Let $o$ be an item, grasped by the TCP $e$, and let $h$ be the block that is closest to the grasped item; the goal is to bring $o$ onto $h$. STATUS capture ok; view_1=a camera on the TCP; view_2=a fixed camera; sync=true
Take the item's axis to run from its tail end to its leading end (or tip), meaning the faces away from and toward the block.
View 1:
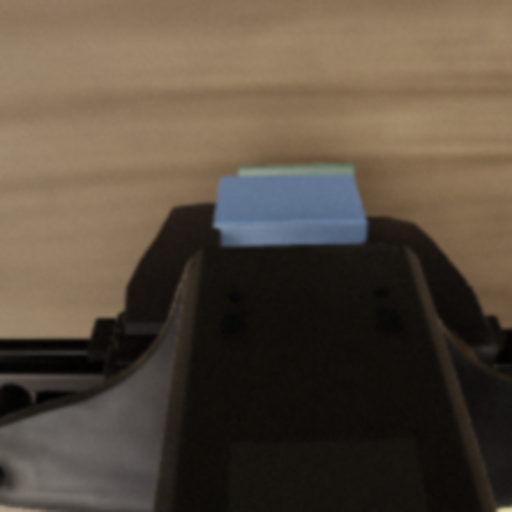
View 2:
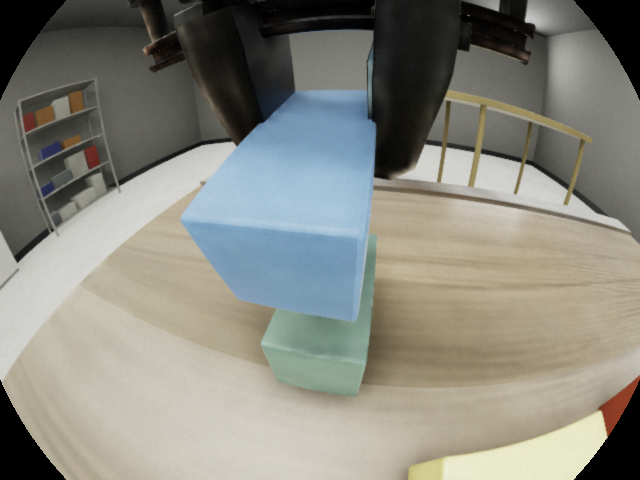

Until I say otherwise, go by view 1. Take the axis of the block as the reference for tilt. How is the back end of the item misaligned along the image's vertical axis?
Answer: Tilted down
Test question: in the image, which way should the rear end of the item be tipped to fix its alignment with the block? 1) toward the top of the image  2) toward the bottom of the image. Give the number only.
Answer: 1
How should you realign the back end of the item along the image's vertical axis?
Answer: Tilt it up
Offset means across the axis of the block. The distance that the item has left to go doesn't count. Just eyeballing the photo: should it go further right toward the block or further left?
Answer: It should go further right.
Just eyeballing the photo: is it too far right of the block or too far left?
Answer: It's too far left.
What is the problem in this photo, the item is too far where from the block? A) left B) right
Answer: A
